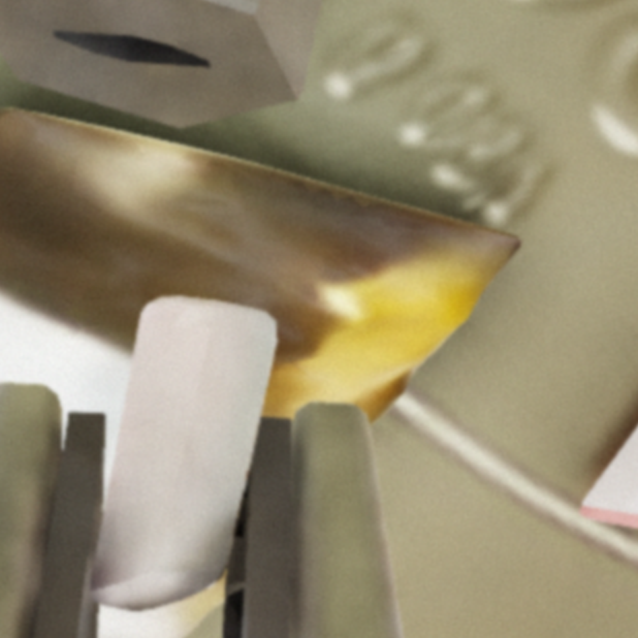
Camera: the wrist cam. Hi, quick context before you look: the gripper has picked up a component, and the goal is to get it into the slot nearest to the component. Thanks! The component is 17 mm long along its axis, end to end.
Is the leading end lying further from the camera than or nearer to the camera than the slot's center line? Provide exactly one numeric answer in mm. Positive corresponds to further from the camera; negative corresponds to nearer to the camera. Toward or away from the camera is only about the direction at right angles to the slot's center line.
3

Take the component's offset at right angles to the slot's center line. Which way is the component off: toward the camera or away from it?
Away from the camera, 3 mm.

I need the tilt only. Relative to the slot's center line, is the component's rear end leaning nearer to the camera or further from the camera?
Further

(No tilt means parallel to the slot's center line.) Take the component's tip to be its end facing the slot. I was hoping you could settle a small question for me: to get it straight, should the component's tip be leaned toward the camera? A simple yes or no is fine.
No
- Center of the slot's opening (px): x=131, y=48
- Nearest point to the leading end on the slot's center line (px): x=84, y=249
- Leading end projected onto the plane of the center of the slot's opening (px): x=257, y=102
